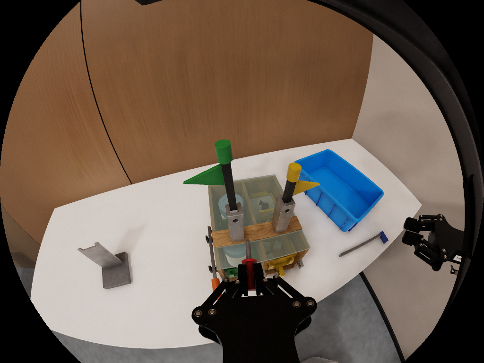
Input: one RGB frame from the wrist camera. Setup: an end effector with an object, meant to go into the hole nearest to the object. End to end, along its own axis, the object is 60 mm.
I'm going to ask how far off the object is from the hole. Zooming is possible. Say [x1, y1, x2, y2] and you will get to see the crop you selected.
[200, 200, 300, 300]
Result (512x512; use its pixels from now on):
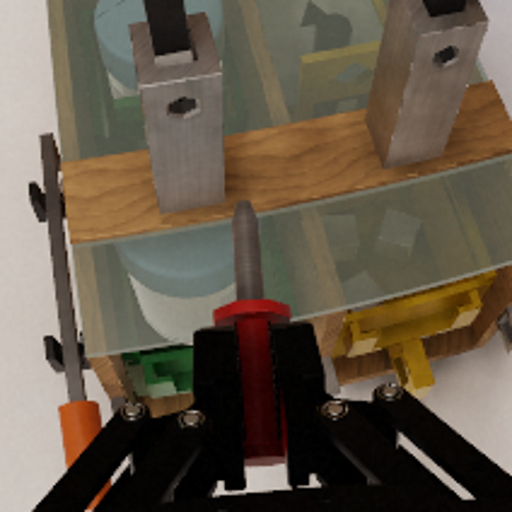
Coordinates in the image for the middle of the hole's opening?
(183, 108)
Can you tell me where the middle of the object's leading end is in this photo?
(243, 202)
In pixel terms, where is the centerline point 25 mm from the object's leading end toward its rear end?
(250, 303)
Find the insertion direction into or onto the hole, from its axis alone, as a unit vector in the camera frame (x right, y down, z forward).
[-0.20, -0.67, 0.72]
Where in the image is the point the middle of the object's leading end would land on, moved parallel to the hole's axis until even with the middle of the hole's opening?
(217, 96)
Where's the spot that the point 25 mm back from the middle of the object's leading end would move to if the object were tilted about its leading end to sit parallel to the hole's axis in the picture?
(268, 302)
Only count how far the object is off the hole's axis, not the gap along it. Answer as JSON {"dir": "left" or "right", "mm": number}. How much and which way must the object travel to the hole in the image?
{"dir": "left", "mm": 8.8}
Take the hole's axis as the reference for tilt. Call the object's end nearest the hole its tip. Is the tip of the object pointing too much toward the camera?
No
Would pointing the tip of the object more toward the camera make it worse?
No
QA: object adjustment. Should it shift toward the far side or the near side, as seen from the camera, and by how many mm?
Far side, 1.7 mm
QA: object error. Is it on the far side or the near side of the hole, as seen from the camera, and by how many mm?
Near side, 1.7 mm
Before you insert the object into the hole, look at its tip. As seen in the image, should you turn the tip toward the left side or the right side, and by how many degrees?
The left side, 9 degrees
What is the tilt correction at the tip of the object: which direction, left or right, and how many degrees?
Left, 9°
